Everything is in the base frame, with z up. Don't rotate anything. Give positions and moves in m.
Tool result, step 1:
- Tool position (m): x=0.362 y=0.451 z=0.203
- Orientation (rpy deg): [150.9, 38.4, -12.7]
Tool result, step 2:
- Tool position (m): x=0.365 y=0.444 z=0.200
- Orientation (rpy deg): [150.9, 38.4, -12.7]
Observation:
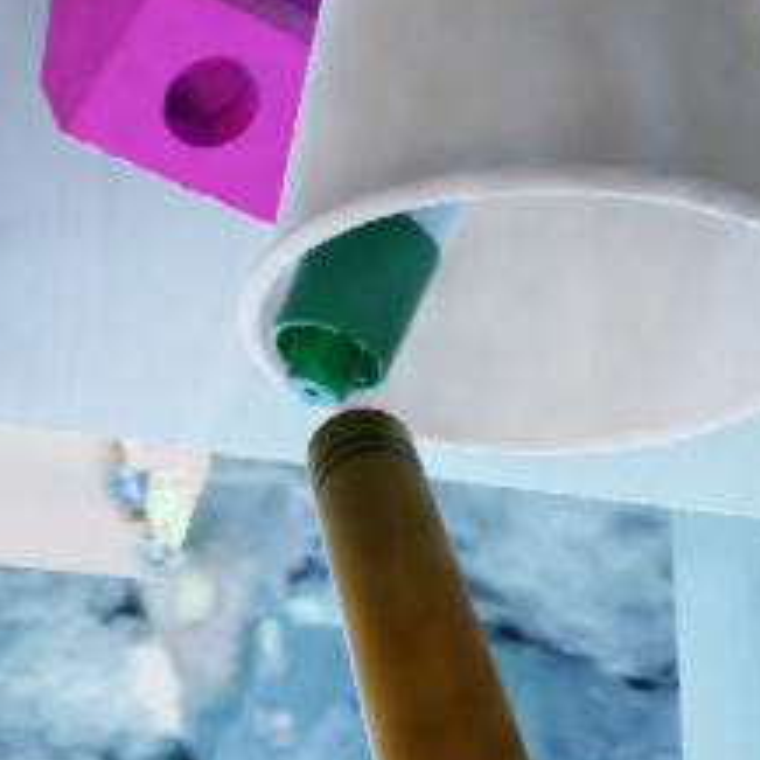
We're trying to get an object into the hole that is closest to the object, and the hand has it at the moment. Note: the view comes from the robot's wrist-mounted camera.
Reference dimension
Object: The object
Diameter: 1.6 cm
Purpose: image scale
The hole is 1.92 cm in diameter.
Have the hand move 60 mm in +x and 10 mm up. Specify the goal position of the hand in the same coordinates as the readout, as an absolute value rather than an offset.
x=0.425 y=0.444 z=0.210
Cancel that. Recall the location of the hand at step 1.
x=0.362 y=0.451 z=0.203
